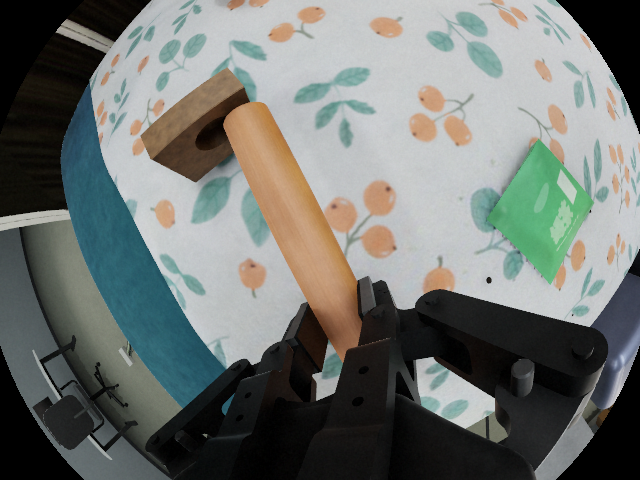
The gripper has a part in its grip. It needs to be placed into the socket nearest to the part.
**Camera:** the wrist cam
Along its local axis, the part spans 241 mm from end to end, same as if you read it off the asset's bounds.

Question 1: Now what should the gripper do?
Swing the part's back end 10 deg right, pivoting on its leading end. Move the part 18.8 mm left and 3.9 mm to the far side. Then guide it straight in.

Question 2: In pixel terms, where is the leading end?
[245, 116]

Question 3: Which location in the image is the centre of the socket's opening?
[216, 133]

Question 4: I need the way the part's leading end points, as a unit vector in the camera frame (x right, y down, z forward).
[-0.45, -0.89, -0.06]

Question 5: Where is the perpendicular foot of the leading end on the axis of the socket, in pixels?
[220, 139]
